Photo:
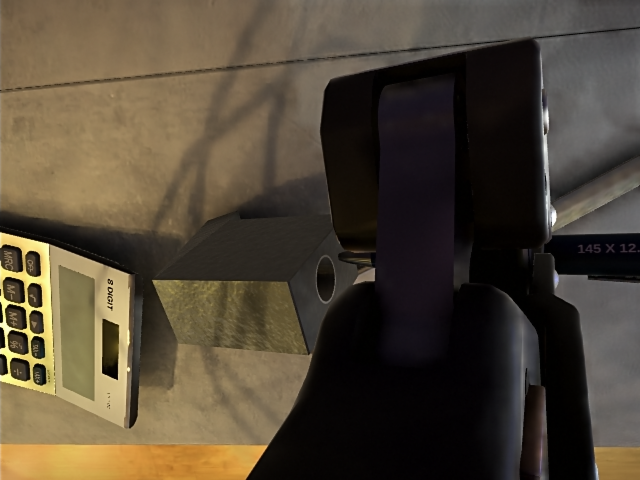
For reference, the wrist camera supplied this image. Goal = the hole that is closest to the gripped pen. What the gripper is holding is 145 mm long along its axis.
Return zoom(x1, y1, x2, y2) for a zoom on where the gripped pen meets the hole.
zoom(270, 190, 410, 330)
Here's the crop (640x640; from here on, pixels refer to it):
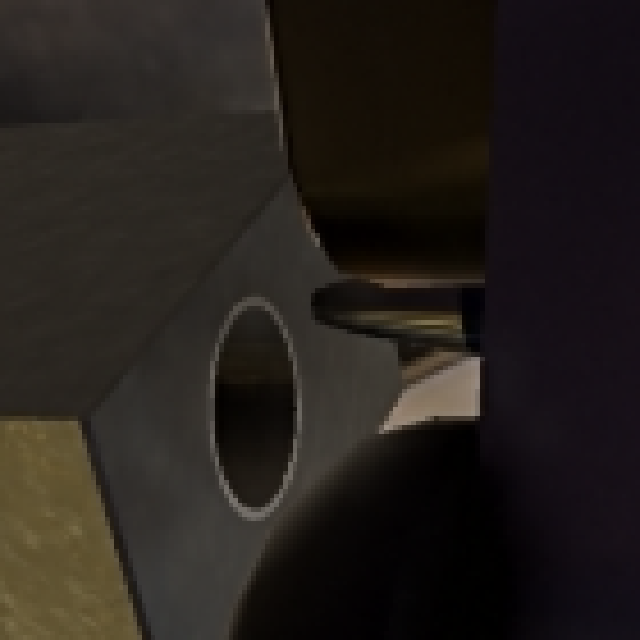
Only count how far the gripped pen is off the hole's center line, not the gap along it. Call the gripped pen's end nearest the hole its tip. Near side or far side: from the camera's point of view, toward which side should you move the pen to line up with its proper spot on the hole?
Near side
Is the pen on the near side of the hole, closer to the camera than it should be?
No
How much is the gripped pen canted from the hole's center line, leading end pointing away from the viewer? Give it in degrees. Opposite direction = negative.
1.0
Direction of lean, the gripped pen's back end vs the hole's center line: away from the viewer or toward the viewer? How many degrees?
1.0 degrees toward
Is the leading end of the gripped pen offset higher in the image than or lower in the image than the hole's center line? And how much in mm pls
8.4 mm higher
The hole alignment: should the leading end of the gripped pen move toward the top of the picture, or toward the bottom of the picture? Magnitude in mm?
8.4 mm down
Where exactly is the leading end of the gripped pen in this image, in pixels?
(318, 305)
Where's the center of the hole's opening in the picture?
(256, 407)
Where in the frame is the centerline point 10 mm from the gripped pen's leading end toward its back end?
(432, 304)
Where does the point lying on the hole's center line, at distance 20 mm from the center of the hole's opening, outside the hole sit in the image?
(488, 409)
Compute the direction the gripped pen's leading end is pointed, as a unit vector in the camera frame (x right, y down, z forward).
[-0.89, 0.03, 0.45]
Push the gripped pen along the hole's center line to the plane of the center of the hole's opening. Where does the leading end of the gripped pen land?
(268, 306)
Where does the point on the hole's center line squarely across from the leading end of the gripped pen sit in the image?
(306, 408)
